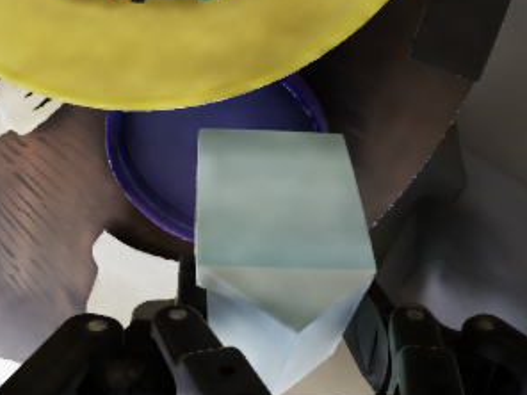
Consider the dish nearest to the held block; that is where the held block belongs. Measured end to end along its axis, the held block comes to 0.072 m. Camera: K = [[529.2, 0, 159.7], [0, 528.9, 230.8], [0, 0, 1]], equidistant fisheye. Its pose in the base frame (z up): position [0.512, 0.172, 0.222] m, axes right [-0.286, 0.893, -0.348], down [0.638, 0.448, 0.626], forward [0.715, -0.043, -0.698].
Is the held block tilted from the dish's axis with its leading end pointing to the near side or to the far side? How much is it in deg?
6° to the near side
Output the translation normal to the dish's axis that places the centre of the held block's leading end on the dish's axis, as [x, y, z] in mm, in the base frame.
[12.4, -20.7, 0.0]
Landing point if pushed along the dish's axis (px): [270, 161]
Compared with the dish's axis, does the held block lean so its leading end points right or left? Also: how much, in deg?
18° left
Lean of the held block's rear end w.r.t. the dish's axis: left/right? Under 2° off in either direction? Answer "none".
Right
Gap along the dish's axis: 14.2 mm
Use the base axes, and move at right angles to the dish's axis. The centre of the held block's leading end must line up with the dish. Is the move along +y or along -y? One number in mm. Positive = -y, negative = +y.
20.7
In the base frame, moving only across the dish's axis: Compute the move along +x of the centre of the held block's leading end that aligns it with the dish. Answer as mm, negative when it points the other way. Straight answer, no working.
12.4
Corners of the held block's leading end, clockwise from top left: [197, 125], [343, 132], [315, 229], [194, 225]
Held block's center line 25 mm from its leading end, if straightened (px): [247, 226]
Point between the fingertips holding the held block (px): [268, 281]
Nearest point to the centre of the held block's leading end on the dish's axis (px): [199, 180]
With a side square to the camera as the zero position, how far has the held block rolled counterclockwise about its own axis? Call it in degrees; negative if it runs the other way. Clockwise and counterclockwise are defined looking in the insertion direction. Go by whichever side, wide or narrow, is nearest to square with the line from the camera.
-10
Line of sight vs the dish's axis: 36°
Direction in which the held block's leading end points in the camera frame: [0.07, -0.78, 0.62]
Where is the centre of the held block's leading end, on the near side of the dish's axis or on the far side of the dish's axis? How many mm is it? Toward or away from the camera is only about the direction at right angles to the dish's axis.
11.2 mm to the near side
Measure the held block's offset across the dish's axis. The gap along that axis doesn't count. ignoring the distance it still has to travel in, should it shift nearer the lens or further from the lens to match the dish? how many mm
further from the lens, 11.2 mm
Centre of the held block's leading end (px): [263, 182]
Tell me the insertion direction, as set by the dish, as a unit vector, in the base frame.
[0.00, 0.00, -1.00]
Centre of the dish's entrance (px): [210, 160]
